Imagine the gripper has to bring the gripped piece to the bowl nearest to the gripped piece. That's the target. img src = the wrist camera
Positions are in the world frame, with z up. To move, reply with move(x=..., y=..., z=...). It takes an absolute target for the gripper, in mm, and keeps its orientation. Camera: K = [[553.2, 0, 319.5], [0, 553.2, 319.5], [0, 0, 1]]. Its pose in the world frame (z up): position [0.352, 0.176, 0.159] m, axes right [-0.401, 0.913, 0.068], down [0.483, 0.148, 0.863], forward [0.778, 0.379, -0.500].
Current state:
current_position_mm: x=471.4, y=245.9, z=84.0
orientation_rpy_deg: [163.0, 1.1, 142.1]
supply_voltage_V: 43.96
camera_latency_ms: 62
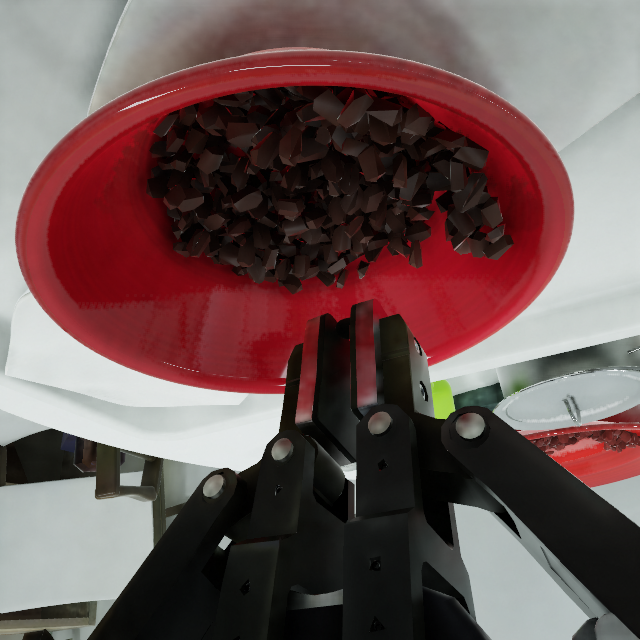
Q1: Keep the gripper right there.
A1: move(x=471.4, y=245.9, z=84.0)
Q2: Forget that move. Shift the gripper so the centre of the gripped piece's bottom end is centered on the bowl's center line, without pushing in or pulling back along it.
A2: move(x=487.4, y=240.4, z=84.0)
